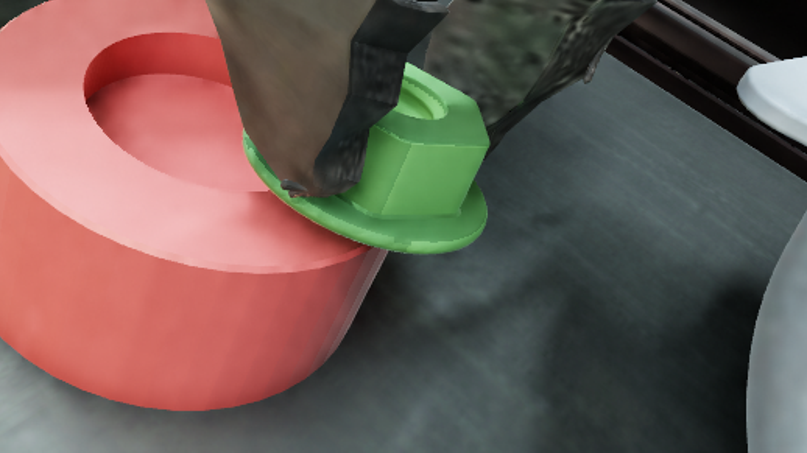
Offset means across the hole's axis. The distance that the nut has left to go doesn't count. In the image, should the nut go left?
Yes
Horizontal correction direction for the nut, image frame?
left
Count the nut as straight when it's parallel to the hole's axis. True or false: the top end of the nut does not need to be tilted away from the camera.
True
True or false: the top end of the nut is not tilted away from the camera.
False
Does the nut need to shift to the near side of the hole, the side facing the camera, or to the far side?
far
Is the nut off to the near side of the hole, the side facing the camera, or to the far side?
near
